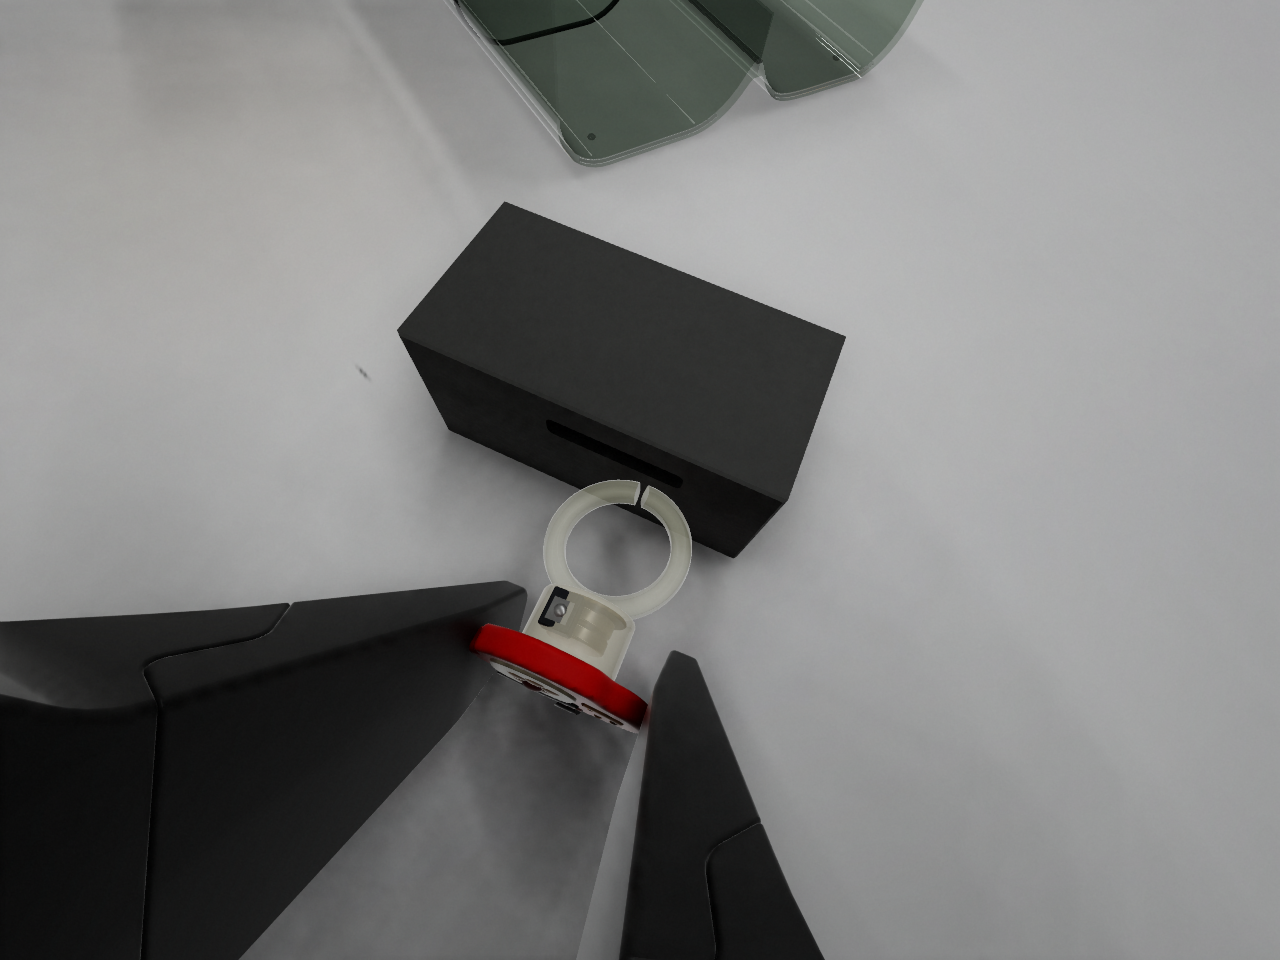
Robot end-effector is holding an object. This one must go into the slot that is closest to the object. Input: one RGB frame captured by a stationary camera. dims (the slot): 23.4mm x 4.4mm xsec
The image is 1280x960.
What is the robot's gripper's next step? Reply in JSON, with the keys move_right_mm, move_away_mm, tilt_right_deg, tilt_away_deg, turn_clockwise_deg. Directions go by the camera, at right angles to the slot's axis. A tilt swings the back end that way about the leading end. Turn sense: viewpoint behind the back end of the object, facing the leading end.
{"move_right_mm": -6.9, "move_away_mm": -5.1, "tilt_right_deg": -1, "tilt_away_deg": 5, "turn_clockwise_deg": 8}
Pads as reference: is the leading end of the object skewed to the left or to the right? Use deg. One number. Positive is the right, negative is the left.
-1
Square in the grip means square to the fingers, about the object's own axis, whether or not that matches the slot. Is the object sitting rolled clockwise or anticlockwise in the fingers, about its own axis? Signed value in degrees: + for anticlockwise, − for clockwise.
+1
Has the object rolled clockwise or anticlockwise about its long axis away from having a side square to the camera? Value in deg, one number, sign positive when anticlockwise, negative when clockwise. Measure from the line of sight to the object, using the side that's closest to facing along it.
+13
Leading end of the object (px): (644, 487)
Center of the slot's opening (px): (613, 454)
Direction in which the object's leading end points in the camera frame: [0.37, -0.80, 0.47]
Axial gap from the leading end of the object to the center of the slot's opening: 0.4 mm
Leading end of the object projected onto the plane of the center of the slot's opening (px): (645, 485)
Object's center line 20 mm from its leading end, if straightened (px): (590, 597)
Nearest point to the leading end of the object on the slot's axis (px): (612, 456)
